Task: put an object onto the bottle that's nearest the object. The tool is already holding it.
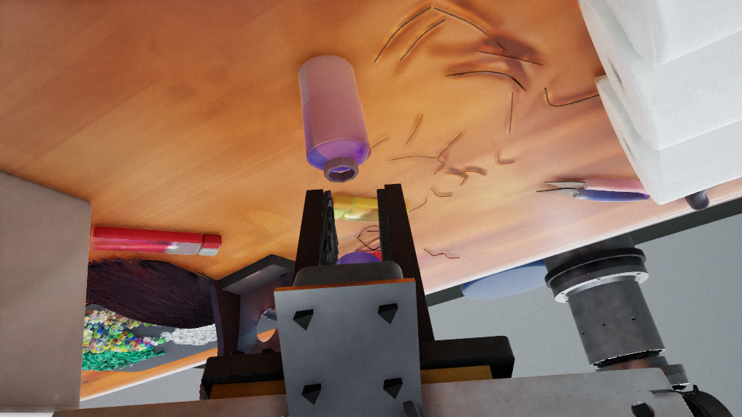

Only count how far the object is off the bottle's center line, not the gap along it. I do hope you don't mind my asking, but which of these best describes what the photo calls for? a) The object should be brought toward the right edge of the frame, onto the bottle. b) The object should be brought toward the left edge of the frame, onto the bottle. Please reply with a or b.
b
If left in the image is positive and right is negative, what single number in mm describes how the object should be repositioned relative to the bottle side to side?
+1 mm
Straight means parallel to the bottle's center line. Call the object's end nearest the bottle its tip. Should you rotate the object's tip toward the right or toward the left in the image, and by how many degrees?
Toward the left, 4.7°
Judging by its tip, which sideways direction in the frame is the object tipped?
Right
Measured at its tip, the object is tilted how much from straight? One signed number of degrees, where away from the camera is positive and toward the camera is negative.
+26.8°
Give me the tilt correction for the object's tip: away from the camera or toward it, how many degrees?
Toward the camera, 26.8°
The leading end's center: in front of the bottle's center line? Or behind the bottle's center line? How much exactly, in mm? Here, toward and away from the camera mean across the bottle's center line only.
behind, 8 mm
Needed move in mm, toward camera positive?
8 mm
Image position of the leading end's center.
[358, 266]
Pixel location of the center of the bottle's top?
[341, 174]
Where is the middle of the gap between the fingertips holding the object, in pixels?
[356, 217]
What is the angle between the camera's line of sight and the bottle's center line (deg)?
59.0 deg
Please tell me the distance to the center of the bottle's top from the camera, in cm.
19.6 cm
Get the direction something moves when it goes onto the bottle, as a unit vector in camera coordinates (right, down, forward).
[-0.15, -0.88, 0.45]
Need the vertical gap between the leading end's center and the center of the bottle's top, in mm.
36 mm
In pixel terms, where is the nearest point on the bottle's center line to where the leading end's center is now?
[354, 259]
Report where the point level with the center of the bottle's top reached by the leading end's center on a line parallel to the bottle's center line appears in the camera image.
[346, 183]
